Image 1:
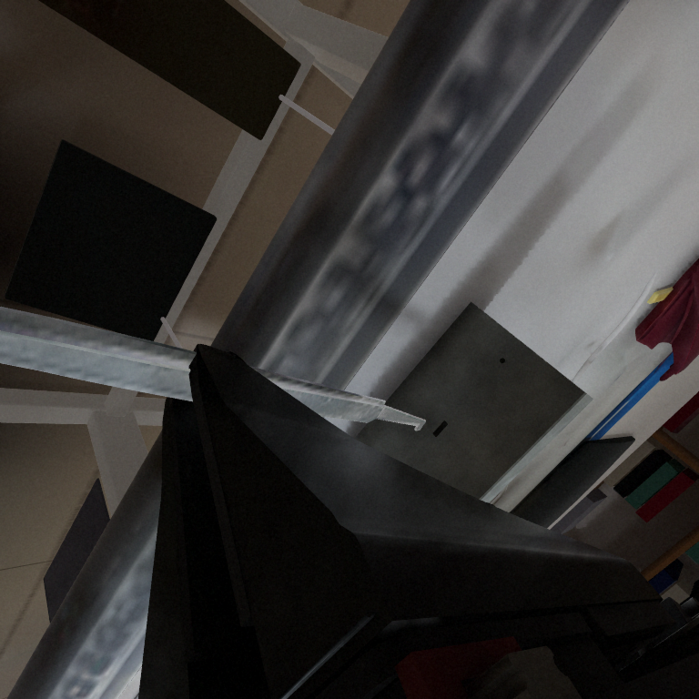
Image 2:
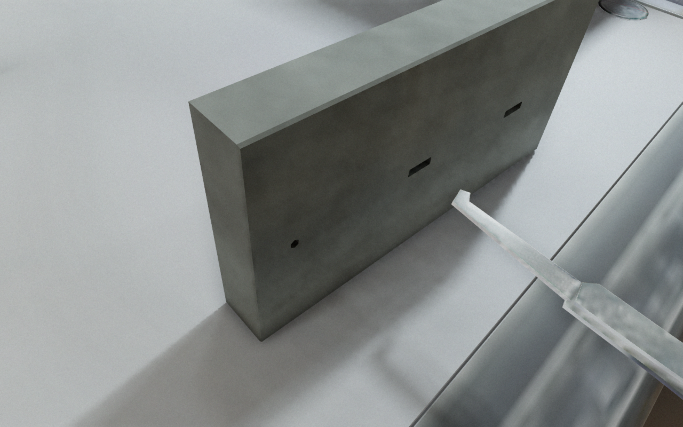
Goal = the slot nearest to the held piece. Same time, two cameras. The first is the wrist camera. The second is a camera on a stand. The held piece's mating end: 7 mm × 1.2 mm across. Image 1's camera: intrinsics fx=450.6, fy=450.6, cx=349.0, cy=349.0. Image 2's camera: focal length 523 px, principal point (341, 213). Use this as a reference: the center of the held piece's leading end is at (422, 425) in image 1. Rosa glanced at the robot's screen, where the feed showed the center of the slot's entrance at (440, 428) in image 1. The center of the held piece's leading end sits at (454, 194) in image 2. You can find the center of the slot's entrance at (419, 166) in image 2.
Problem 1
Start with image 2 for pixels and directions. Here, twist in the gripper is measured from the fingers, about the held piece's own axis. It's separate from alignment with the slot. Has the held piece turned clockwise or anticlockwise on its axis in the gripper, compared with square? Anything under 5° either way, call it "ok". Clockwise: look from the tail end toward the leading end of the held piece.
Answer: ok
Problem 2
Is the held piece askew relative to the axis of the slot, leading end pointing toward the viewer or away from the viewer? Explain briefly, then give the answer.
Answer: If it were straight, the held piece would be seen about 69° from end-on
It's seen about 72° from end-on
Its tail end leans 72 - 69 = 3° away from the viewer, so its leading end points toward the viewer
Final answer: toward
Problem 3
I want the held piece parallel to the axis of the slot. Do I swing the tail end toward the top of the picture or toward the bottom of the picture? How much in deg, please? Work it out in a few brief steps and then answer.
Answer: Leading end at (454, 194)
50 mm back along its center line: (640, 331)
If it were straight, that would be at (642, 329)
The difference has a component of 2.7 px toward the bottom of the picture
At about 4.92 px/mm, that's 2.7 / 4.92 = 0.5 mm
Its tail end leans asin(0.5 / 50) = 1° that way, so its leading end points toward the top of the picture
Final answer: 1° up
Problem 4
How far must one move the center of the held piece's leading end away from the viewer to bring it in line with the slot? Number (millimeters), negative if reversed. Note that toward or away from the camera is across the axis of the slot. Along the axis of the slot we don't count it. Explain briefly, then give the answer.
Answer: Image 2: leading end at (454, 194), slot at (419, 166)
Image 1: leading end at (422, 425), slot at (440, 428)
Let g be the gap along the axis, d the offset away from image 2's camera, and s the offset downward in image 2
s ≈ 0.6 mm
In image 2 it looks 11.1 mm out along the axis: 0.9 g + 0.43 d = 11.1
In image 1 it looks 7.5 mm out along the axis: 0.43 g + 0.89 d + 0.14 s = 7.5
Solving: g = 10.9 mm, d = 3.1 mm
Final answer: -3.1
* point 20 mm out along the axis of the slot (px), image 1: (419, 424)
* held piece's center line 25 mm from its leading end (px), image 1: (390, 418)
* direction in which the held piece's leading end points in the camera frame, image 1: [0.63, 0.22, 0.74]
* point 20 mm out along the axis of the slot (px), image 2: (482, 211)
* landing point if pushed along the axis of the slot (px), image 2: (422, 171)
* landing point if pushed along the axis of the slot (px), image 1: (434, 427)
